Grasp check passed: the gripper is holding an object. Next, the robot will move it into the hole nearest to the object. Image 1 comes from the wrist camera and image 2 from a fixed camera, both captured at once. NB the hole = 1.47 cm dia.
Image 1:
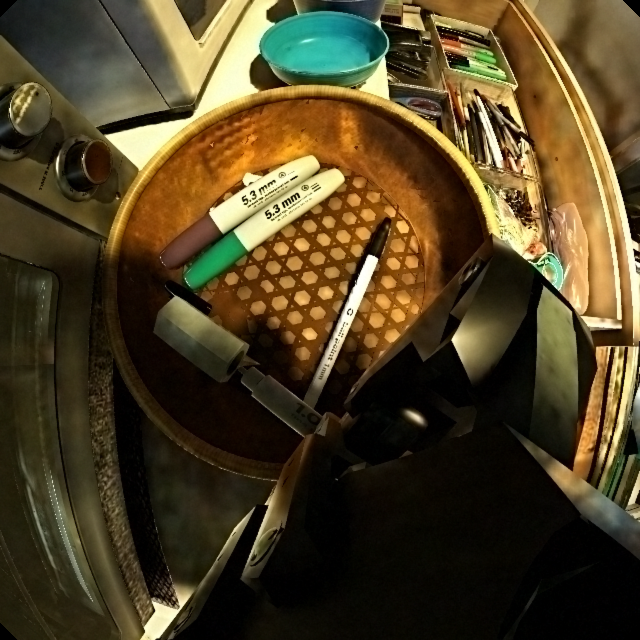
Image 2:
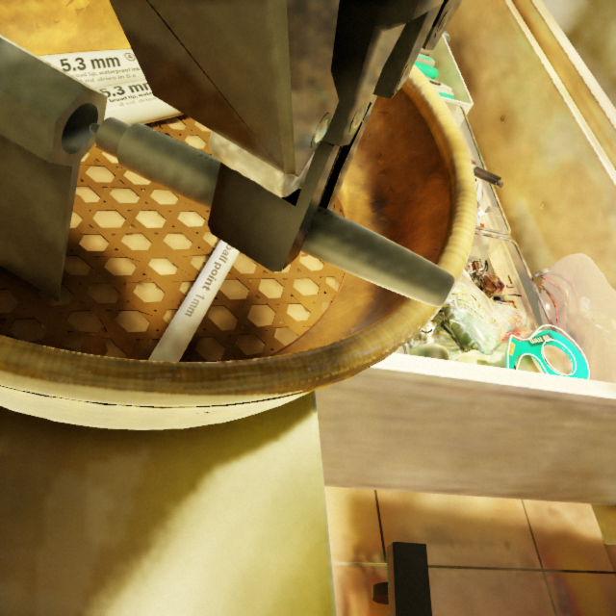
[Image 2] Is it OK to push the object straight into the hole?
No. Tilt the object's back end 3 degrees toward the bottom of the picture and 9 degrees away from the viewer, pivoting on its leading end. Move the object 1.9 mm toward the bottom of the picture and 1.5 mm away from the viewer. Then guide it straight in.
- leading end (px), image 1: (239, 367)
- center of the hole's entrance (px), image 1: (235, 363)
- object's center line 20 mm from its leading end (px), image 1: (271, 395)
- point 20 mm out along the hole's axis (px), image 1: (270, 387)
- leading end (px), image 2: (91, 126)
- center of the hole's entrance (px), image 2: (80, 128)
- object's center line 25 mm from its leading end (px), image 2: (170, 164)
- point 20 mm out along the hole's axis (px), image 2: (145, 166)
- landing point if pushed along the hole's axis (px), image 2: (81, 120)
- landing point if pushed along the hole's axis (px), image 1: (233, 363)
